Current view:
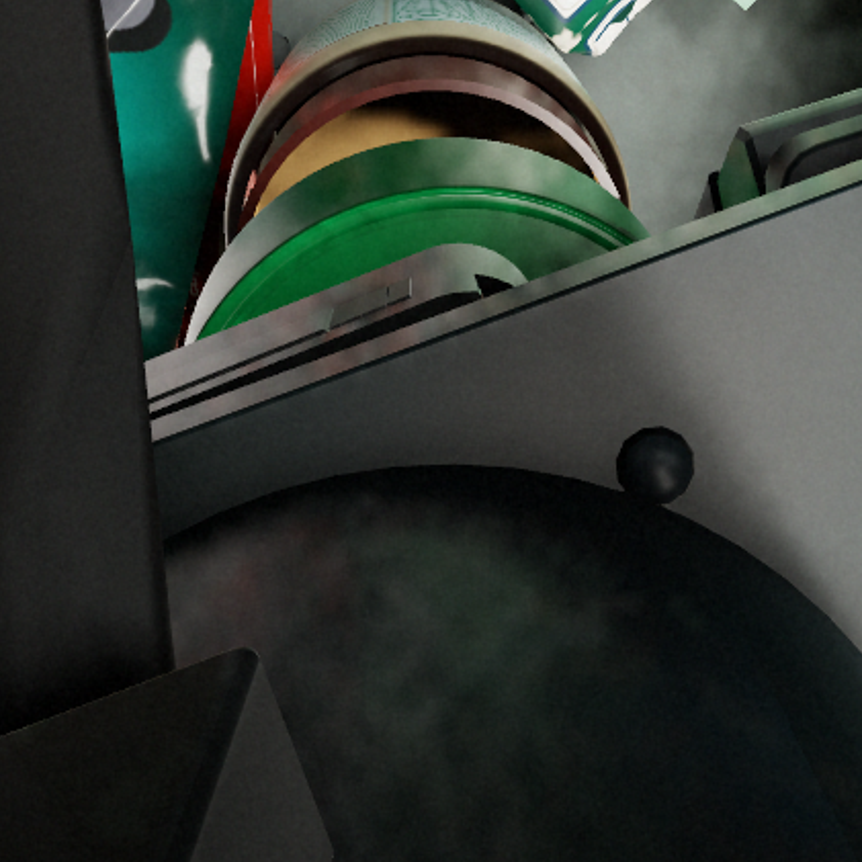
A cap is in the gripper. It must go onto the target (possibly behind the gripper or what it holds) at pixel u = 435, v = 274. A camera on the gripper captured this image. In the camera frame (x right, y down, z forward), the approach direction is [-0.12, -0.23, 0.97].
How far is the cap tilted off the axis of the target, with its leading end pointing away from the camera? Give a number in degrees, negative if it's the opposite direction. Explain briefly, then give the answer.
If it were straight, the cap would be seen about 24° from end-on
It's seen about 25° from end-on
Its rear end leans 25 - 24 = 1° further from the camera, so its leading end points nearer to the camera
So: -1
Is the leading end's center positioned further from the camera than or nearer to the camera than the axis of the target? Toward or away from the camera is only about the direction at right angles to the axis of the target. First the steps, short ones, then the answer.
Leading end at (444, 383), target at (435, 274)
Gap along the axis ≈ 23.1 mm
Pushed straight on, it lands at (438, 318)
Its miss has a component of 43.4 px further from the camera
Scale that way ≈ 6.36 px/mm
Offset = 43.4 / 6.36 = 6.8 mm
So: Further
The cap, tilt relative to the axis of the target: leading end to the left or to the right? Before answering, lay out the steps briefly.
Leading end at (444, 383)
10 mm back along its center line: (449, 417)
If it were straight, that would be at (446, 416)
The difference has a component of 2.5 px to the right
At about 8.06 px/mm, that's 2.5 / 8.06 = 0.3 mm
Its rear end leans asin(0.3 / 10) = 2° that way, so its leading end points to the left
So: Left
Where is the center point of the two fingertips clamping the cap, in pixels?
(455, 431)
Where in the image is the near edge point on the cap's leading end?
(423, 138)
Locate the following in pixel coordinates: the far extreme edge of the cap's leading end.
(462, 606)
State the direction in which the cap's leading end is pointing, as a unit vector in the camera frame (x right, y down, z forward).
[-0.15, -0.24, 0.96]
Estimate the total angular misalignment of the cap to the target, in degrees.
2°
